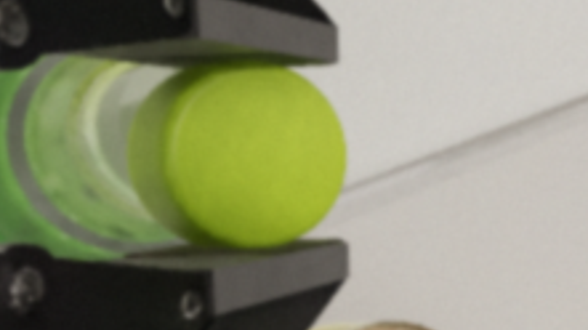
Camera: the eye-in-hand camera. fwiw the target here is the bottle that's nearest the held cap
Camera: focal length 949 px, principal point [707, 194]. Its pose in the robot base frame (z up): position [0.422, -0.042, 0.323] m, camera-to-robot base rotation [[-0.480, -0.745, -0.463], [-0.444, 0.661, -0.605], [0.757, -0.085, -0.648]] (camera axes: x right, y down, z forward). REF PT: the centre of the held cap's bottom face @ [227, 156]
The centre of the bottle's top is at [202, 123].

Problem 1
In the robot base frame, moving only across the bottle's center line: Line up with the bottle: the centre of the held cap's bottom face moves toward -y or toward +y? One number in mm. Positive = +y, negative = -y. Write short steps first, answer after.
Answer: Move toward the bottom of the picture ≈ -6.4 mm, along [-0.92, 0.38, 0.00]
Move away from the viewer ≈ 3.6 mm, along [-0.38, -0.92, 0.00]
y: -6.4 × 0.38 + 3.6 × -0.92 = -5.7 mm
=> -5.7
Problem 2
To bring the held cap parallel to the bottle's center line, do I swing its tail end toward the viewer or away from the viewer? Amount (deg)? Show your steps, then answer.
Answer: If it were straight, the held cap would be seen about 24° from end-on
It's seen about 25° from end-on
Its tail end leans 25 - 24 = 1° away from the viewer, so its leading end points toward the viewer
=> 1° toward
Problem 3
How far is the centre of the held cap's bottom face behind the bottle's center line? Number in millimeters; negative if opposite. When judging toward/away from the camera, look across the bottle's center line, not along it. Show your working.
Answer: Leading end at [227, 156], bottle at [202, 123]
Gap along the axis ≈ 12.7 mm
Pushed straight on, it lands at [195, 164]
Its miss has a component of 21.7 px toward the viewer
Scale that way ≈ 5.97 px/mm
Offset = 21.7 / 5.97 = 3.6 mm
=> -3.6
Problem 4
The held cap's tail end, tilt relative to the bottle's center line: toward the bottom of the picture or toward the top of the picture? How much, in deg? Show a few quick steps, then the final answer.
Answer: Leading end at [227, 156]
10 mm back along its center line: [257, 155]
If it were straight, that would be at [254, 148]
The difference has a component of 6.7 px toward the bottom of the picture
At about 6.53 px/mm, that's 6.7 / 6.53 = 1.0 mm
Its tail end leans asin(1.0 / 10) = 6° that way, so its leading end points toward the top of the picture
=> 6° down
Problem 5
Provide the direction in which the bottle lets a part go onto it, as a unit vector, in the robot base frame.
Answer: [0.00, 0.00, -1.00]
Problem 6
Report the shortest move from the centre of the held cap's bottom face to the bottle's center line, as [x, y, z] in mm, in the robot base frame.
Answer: [4.5, -5.8, 0.0]
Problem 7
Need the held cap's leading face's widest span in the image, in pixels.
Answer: 190
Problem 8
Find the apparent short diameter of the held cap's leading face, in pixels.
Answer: 183
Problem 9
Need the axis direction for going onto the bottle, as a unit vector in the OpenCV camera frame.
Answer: [-0.76, 0.08, 0.65]
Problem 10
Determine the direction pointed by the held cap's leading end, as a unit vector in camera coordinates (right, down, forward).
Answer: [-0.79, -0.01, 0.62]
